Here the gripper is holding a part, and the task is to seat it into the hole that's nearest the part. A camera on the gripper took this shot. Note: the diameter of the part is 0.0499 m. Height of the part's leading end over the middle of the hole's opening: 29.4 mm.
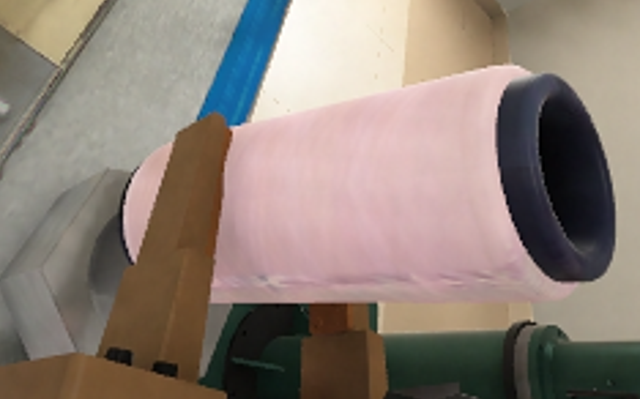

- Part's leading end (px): [185, 218]
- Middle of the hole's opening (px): [156, 271]
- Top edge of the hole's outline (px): [141, 202]
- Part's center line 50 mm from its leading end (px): [292, 206]
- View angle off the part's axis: 32°
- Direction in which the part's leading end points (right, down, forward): [-0.63, 0.21, 0.74]
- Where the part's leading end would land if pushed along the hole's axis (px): [140, 233]
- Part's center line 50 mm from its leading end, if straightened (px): [296, 183]
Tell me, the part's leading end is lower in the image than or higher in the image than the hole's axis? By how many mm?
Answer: Higher, 14.4 mm
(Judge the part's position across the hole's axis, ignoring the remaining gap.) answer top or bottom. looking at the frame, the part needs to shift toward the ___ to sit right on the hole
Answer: bottom
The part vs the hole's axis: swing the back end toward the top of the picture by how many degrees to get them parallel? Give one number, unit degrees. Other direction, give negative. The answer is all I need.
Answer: 6
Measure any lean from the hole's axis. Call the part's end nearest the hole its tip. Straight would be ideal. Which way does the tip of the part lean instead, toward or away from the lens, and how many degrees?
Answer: Away from the lens, 4°
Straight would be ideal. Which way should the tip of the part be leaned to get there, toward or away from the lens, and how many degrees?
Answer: Toward the lens, 4°
